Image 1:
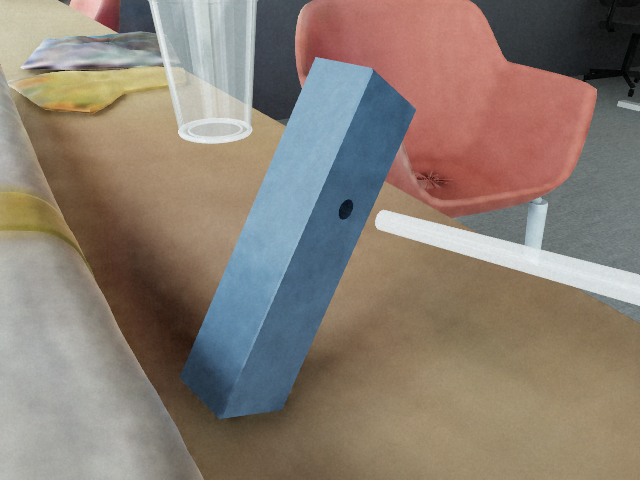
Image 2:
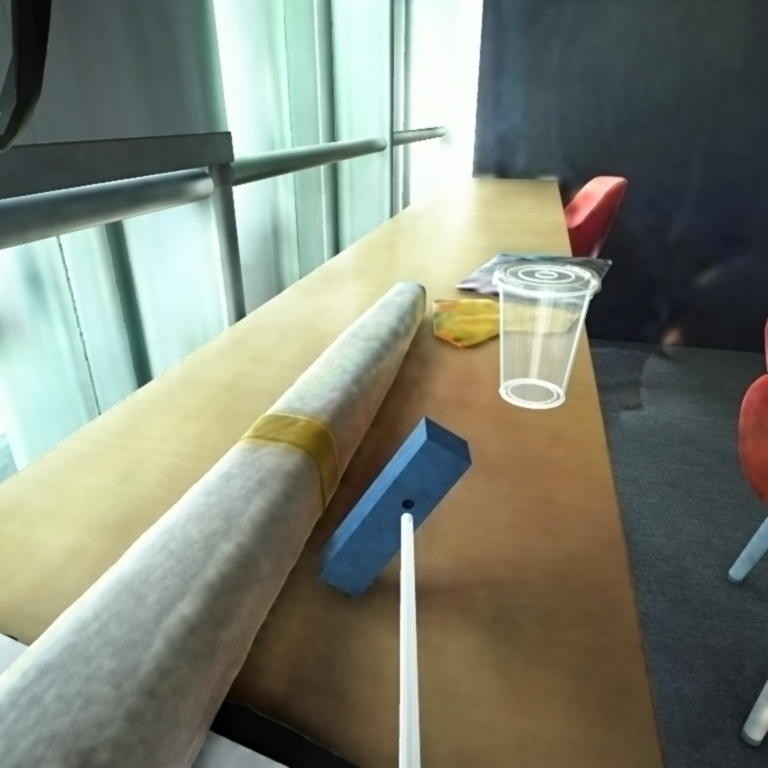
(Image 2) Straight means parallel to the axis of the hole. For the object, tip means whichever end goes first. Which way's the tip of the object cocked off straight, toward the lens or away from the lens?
Away

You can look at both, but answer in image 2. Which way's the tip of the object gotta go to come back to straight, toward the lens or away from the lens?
Toward

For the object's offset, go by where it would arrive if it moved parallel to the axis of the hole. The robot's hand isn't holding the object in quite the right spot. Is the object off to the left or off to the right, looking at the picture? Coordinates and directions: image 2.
It's off to the left.

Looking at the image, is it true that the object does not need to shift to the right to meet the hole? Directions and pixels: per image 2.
No

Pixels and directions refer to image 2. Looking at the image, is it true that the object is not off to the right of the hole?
Yes

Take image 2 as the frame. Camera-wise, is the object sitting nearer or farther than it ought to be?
nearer

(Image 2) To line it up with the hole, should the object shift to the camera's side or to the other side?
the other side

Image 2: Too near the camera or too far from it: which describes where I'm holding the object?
Too near the camera.
